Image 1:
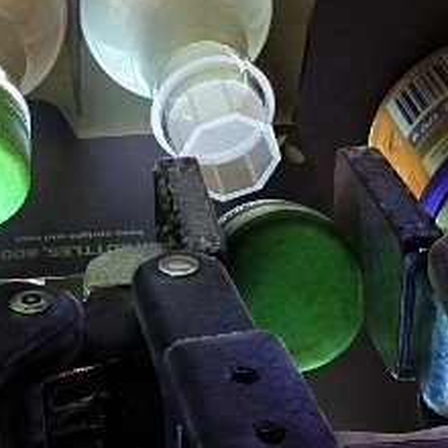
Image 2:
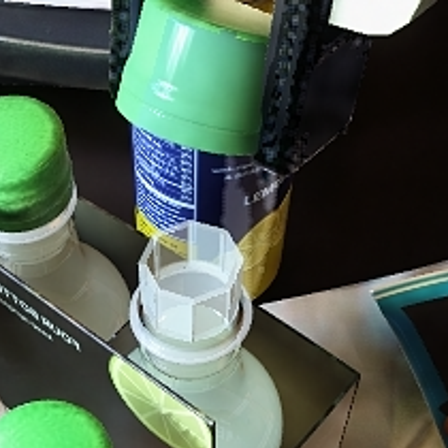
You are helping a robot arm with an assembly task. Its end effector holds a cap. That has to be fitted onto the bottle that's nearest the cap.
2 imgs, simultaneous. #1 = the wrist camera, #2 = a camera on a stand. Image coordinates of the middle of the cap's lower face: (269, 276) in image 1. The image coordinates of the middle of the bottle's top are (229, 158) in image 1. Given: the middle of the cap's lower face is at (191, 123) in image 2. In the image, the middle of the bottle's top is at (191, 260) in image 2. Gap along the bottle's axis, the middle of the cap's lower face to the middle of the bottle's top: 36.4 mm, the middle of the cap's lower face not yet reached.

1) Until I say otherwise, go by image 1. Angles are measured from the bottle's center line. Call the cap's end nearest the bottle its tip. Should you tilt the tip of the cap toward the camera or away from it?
toward
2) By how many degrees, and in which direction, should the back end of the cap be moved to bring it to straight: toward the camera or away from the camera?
32°, away from the camera
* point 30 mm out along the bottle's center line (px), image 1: (263, 253)
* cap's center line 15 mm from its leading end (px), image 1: (286, 290)
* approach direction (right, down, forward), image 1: [-0.13, -0.55, 0.83]
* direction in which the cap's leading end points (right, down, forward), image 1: [-0.07, -0.02, 1.00]
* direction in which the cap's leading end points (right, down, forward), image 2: [-0.23, 0.78, 0.58]
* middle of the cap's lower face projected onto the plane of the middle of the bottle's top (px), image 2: (190, 259)
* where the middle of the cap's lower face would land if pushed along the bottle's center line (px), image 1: (227, 157)
